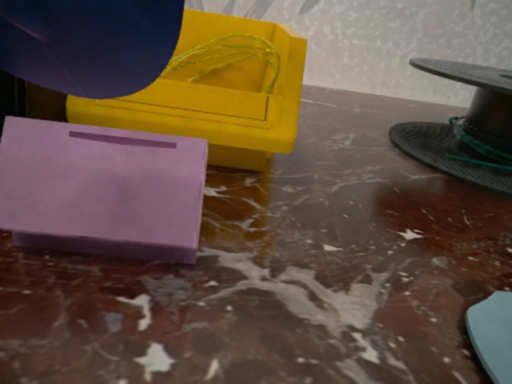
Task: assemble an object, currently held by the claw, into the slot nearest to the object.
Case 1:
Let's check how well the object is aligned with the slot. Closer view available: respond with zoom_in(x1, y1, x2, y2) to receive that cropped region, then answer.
zoom_in(0, 0, 220, 220)
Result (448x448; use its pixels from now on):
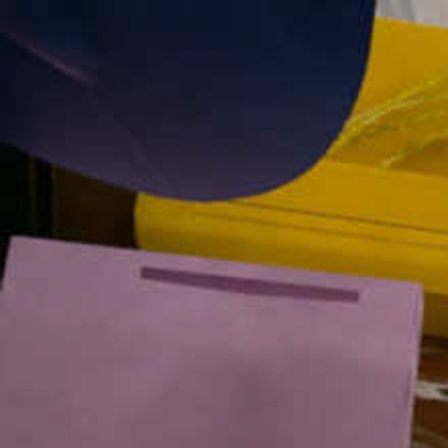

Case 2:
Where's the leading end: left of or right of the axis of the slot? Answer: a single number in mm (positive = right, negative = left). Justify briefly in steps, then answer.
Leading end at (182, 197), slot at (250, 287)
Gap along the axis ≈ 29.8 mm
Pushed straight in, it lands at (236, 261)
Its miss has a component of 15.9 px left
Scale that way ≈ 6.13 px/mm
Offset = 15.9 / 6.13 = 2.6 mm
Answer: -2.6

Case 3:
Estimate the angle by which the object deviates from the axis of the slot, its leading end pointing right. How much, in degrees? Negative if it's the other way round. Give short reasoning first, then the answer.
Leading end at (182, 197)
30 mm back along its center line: (87, 74)
If it were straight, that would be at (90, 85)
The difference has a component of 4.1 px left
At about 10.71 px/mm, that's 4.1 / 10.71 = 0.4 mm
Its rear end leans asin(0.4 / 30) = 1° that way, so its leading end points right
Answer: 1

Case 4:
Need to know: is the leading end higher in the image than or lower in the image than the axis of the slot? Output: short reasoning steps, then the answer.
Leading end at (182, 197), slot at (250, 287)
Gap along the axis ≈ 29.8 mm
Pushed straight in, it lands at (236, 261)
Its miss has a component of 24.8 px up in the image
Scale that way ≈ 5.8 px/mm
Offset = 24.8 / 5.8 = 4.3 mm
Answer: Higher

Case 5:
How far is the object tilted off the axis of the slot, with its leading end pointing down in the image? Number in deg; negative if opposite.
2

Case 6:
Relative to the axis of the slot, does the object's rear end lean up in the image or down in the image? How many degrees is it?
Up, 2 deg

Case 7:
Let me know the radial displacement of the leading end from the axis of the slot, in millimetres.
5.0 mm
